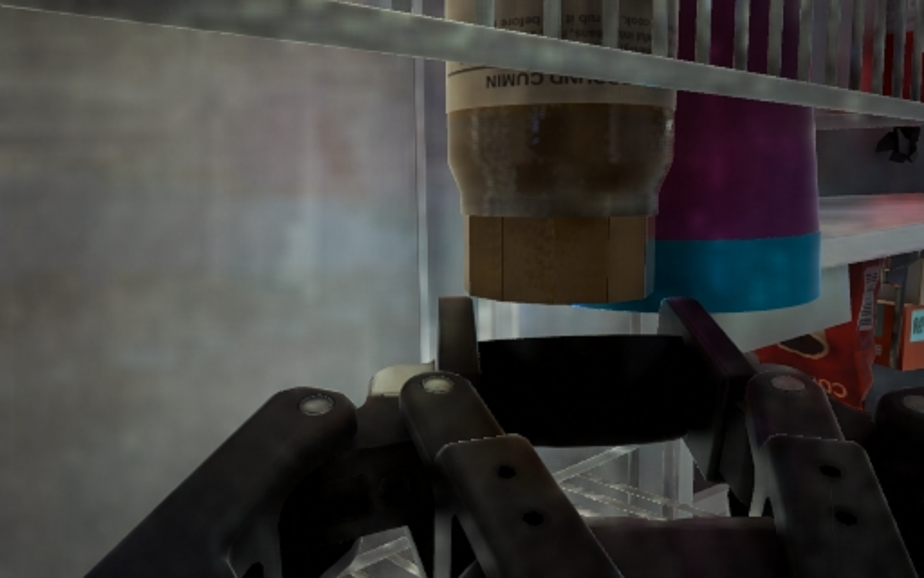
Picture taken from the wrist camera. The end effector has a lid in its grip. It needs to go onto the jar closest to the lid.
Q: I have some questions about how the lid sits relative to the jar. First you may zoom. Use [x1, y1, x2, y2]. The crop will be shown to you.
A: [360, 150, 750, 540]
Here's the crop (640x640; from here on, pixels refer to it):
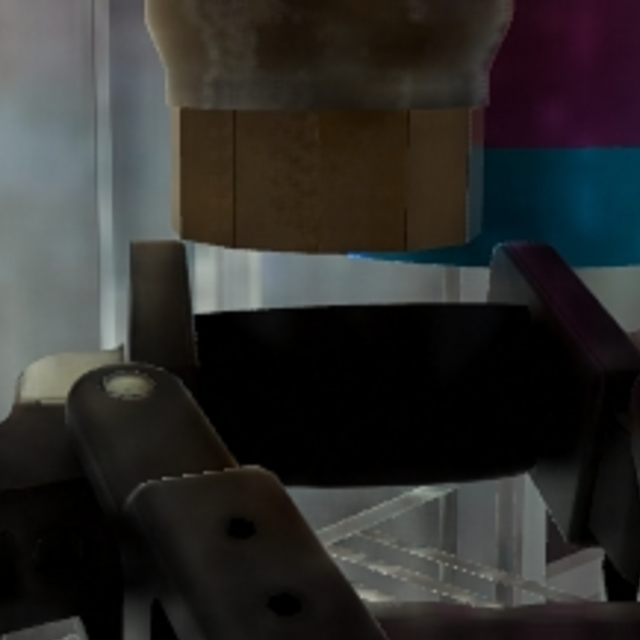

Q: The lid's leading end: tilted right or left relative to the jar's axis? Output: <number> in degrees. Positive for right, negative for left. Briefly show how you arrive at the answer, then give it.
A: Leading end at (348, 312)
10 mm back along its center line: (352, 394)
If it were straight, that would be at (347, 391)
The difference has a component of 4.5 px right
At about 8.09 px/mm, that's 4.5 / 8.09 = 0.6 mm
Its tail end leans asin(0.6 / 10) = 3° that way, so its leading end points left
So: -3

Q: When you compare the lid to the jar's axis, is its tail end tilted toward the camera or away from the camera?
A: toward

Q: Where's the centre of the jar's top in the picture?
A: (325, 231)

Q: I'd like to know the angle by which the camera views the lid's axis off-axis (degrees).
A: 88°

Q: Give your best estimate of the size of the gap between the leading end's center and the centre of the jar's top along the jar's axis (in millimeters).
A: 10.1 mm

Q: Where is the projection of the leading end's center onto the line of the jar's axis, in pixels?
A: (324, 311)

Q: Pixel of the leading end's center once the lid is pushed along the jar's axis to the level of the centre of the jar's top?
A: (349, 232)
